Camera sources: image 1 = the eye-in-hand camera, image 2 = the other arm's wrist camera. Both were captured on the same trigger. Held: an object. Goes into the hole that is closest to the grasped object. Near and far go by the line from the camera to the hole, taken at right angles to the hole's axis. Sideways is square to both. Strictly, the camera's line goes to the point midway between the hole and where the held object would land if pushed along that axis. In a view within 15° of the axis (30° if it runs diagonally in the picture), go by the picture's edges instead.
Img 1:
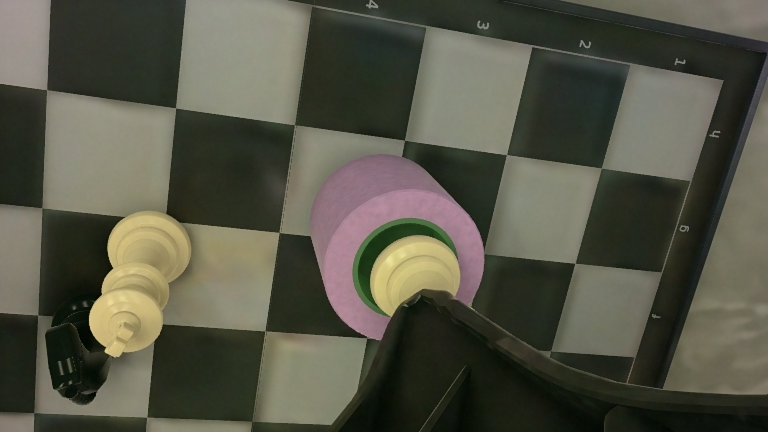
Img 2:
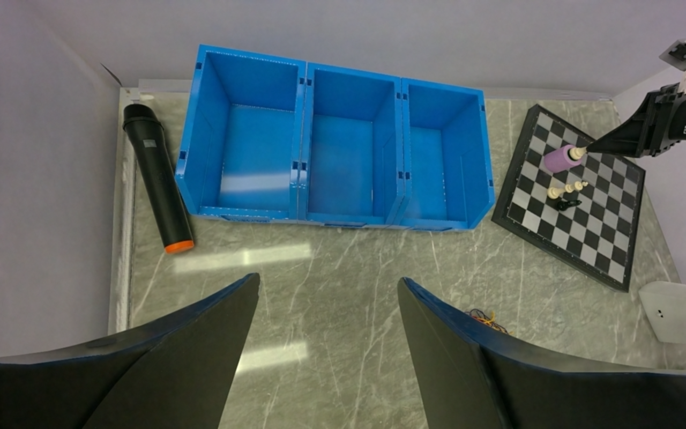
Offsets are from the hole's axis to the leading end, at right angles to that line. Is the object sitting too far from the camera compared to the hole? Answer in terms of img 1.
Yes

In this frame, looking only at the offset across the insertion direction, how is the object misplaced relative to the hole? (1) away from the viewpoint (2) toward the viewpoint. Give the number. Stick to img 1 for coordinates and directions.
1

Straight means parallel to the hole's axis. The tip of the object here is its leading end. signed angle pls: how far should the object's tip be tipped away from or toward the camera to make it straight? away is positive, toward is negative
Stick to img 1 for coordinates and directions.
+3°

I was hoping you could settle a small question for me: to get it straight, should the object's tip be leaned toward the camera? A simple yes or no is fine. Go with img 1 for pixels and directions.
No

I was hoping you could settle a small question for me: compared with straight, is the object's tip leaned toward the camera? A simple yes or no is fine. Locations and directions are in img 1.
Yes

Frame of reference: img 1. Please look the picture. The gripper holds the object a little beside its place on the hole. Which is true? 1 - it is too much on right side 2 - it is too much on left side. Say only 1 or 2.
1
